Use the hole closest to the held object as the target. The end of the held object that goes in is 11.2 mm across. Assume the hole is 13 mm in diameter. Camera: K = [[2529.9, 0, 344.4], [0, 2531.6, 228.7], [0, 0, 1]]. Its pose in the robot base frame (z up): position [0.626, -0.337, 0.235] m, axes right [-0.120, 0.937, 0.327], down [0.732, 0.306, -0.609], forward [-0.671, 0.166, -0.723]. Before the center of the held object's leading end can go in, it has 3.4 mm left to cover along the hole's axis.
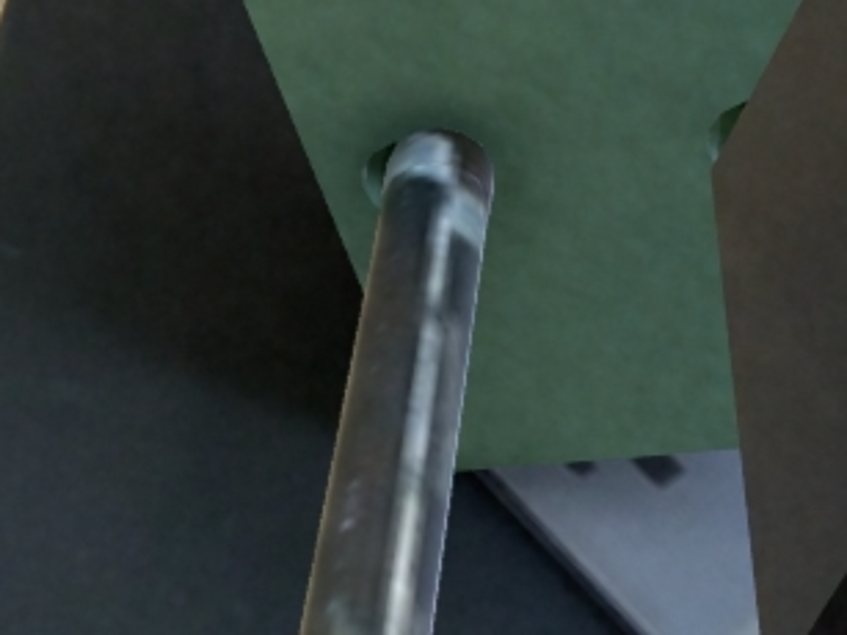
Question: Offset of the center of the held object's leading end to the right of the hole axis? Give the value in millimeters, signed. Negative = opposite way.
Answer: 2
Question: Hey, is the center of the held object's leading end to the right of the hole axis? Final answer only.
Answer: yes
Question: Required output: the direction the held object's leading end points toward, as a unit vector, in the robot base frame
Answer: [-0.98, 0.06, -0.17]
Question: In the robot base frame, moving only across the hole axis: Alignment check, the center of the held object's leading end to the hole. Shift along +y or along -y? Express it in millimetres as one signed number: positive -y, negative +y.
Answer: 0
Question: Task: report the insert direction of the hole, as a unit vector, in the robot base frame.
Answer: [-1.00, 0.00, 0.00]
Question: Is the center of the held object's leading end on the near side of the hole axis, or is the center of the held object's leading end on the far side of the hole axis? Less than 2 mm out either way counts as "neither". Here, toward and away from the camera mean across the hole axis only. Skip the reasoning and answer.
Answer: near side
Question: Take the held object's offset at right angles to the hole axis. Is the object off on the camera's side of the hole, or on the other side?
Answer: the camera's side
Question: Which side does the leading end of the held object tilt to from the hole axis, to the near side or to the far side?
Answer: far side
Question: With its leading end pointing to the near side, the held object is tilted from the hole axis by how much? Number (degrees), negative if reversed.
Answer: -10
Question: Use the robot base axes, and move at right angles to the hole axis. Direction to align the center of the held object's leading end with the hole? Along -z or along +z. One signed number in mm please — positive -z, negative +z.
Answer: 6
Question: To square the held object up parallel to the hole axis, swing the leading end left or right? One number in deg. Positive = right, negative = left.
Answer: -1
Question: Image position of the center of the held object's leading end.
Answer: (441, 168)
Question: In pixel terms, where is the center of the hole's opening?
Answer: (422, 182)
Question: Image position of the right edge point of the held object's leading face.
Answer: (495, 176)
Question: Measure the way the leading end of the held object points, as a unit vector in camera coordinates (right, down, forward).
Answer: [0.12, -0.60, 0.79]
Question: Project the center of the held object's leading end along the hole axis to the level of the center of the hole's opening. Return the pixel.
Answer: (444, 145)
